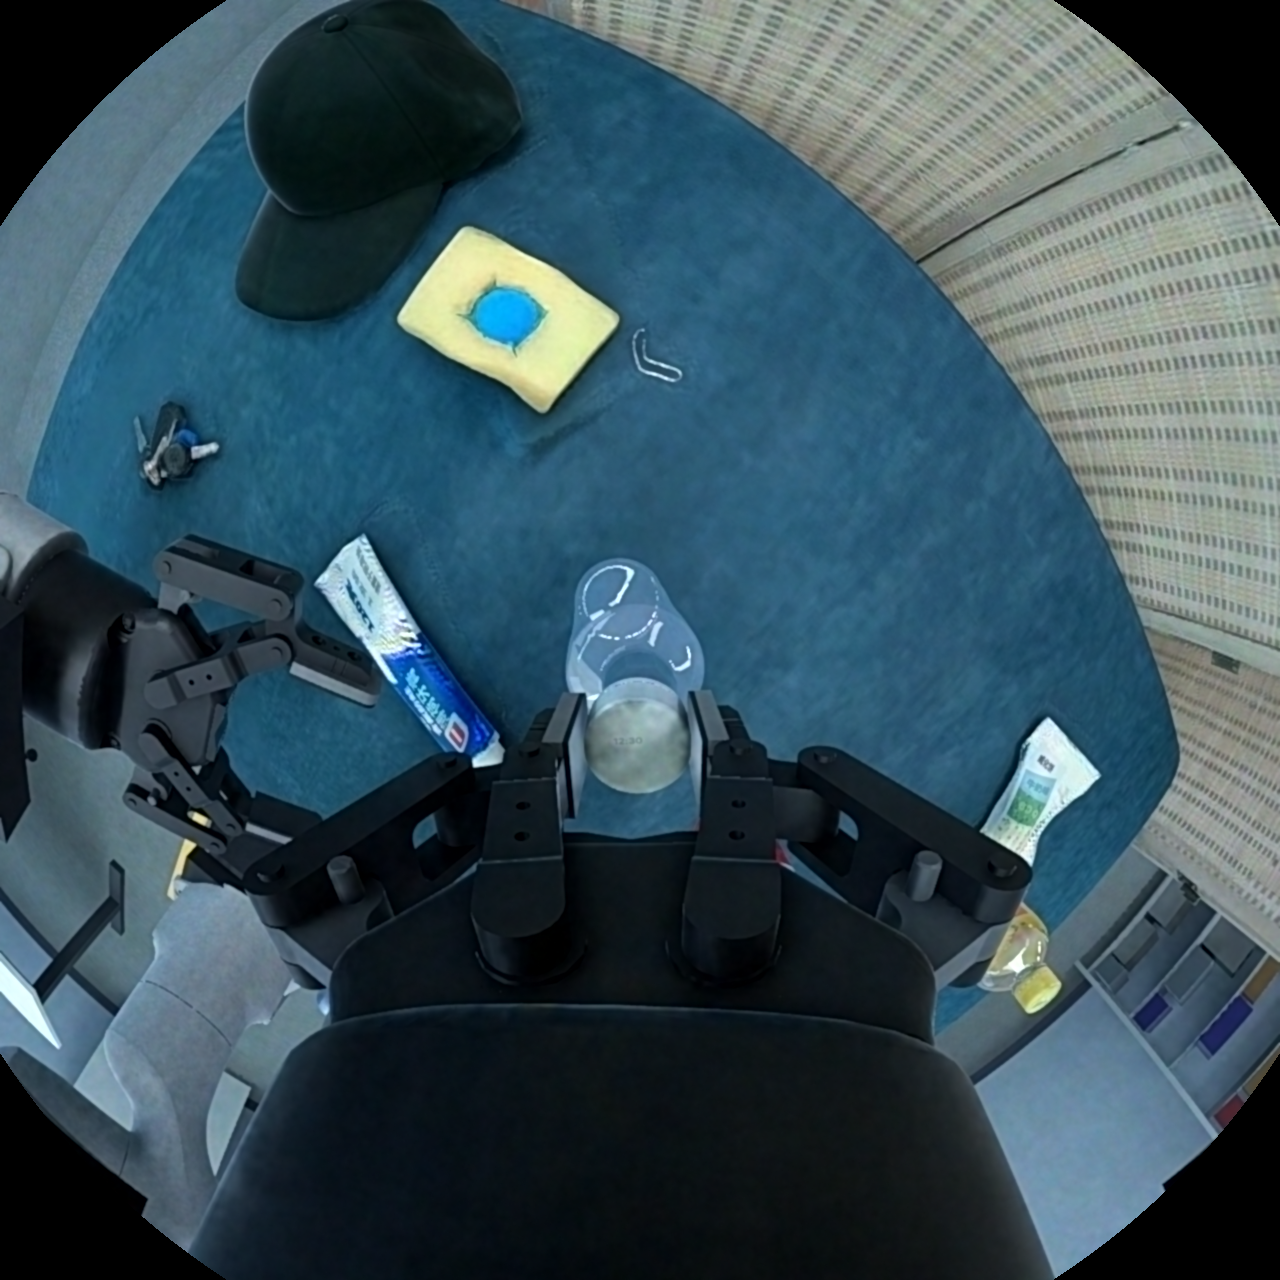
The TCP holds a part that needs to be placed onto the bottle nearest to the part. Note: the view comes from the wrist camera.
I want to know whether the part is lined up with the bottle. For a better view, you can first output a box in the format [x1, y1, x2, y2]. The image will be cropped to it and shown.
[520, 670, 700, 850]
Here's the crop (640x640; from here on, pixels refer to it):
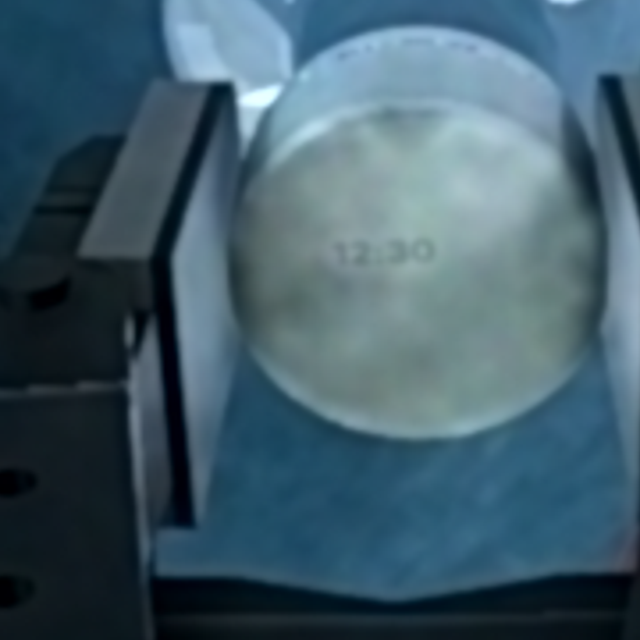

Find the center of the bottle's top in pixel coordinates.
(431, 100)

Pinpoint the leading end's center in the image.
(420, 190)

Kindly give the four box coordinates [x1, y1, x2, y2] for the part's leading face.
[244, 25, 596, 342]

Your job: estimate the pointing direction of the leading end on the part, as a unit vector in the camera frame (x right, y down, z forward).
[0.01, -0.29, 0.96]

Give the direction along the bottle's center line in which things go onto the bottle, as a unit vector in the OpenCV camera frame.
[-0.07, -0.27, 0.96]

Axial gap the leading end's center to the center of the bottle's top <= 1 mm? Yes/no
No

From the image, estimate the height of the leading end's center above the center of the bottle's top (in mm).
15.8 mm

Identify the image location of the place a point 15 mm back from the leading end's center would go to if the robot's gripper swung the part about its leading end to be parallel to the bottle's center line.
(433, 267)

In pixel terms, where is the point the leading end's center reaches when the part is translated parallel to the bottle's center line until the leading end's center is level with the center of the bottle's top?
(408, 121)

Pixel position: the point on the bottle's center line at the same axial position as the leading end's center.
(445, 167)

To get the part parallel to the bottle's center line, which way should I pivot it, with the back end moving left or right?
Right

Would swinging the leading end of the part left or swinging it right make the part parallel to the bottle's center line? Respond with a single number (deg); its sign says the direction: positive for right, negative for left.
-5.0

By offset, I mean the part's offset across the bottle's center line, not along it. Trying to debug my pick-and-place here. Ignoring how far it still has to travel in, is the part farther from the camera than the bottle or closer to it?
Farther

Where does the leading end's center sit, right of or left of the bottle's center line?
Left
